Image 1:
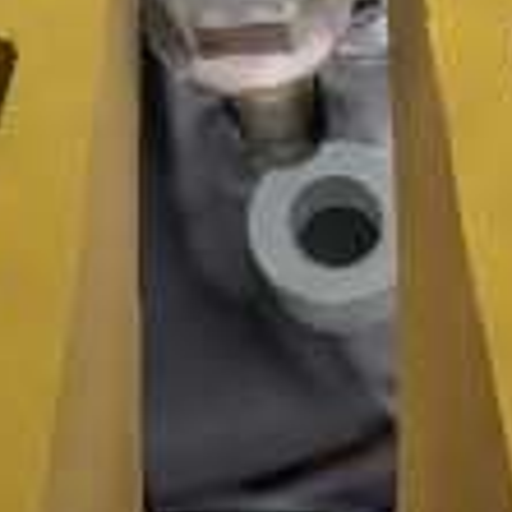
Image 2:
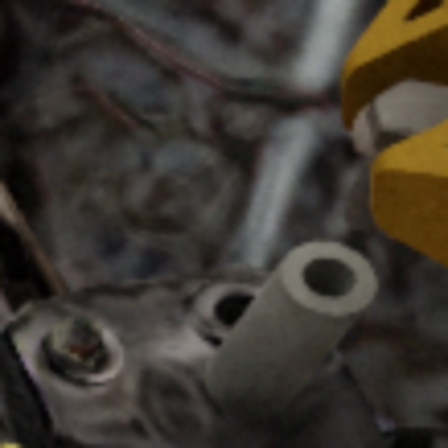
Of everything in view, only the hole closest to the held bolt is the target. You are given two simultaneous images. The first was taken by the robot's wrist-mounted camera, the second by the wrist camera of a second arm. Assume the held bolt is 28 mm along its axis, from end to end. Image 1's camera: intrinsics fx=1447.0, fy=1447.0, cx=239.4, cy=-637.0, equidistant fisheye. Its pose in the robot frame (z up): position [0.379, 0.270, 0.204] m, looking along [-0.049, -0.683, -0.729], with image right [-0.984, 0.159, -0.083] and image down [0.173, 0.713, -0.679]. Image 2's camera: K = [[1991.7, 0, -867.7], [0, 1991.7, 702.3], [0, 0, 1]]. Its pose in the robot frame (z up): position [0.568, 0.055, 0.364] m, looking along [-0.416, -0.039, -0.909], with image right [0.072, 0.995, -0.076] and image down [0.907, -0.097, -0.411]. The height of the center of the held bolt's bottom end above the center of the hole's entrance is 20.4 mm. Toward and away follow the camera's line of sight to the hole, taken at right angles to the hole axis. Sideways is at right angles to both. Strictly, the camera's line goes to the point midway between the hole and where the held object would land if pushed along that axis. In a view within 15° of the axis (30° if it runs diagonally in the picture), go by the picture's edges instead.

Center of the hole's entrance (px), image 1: (335, 221)
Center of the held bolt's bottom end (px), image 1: (282, 134)
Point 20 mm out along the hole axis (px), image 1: (329, 181)
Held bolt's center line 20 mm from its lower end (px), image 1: (253, 11)
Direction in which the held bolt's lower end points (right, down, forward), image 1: [0.12, 0.81, 0.58]
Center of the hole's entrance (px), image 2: (329, 277)
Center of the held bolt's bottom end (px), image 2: (367, 216)
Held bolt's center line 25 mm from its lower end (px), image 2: (413, 115)
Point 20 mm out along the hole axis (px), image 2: (388, 201)
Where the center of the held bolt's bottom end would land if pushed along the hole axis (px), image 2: (308, 293)
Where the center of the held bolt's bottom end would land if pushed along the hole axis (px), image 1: (295, 181)
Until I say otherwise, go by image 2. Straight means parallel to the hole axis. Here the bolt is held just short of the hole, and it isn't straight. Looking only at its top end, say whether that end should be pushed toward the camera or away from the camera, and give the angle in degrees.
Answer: Away from the camera, 9°
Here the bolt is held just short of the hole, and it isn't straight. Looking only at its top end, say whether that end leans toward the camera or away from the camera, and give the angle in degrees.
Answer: Toward the camera, 9°
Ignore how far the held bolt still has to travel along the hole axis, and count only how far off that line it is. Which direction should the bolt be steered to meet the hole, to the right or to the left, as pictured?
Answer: It should be steered to the right.
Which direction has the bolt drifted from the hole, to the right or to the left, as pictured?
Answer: It has drifted to the left.
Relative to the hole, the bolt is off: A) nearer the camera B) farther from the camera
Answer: A
